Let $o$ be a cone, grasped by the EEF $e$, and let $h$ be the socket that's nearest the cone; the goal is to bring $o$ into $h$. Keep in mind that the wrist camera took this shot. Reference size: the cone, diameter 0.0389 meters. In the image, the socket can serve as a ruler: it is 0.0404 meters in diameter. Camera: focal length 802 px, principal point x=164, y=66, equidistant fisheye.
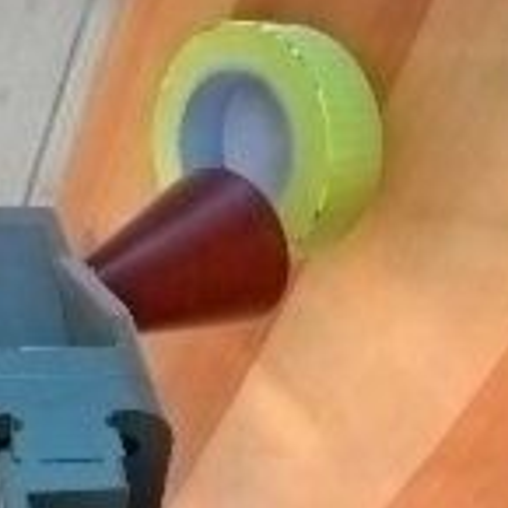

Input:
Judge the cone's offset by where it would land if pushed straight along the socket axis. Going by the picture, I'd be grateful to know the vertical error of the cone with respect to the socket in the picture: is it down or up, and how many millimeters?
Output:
Down, 24 mm
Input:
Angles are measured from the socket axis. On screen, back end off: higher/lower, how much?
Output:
Lower, 9°
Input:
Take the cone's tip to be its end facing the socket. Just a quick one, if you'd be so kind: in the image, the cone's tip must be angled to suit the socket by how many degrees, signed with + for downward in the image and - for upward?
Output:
+9°
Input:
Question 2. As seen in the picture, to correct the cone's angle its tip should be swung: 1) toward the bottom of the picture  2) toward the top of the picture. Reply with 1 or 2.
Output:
1
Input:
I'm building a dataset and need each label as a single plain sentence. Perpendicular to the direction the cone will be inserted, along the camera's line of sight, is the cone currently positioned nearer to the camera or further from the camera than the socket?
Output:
It is positioned nearer to the camera.
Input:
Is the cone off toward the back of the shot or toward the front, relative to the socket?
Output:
Toward the front
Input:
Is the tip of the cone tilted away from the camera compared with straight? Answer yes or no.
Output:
yes
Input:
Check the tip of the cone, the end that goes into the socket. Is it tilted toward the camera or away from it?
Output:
Away from it
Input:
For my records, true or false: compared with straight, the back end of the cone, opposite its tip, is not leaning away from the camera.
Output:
True
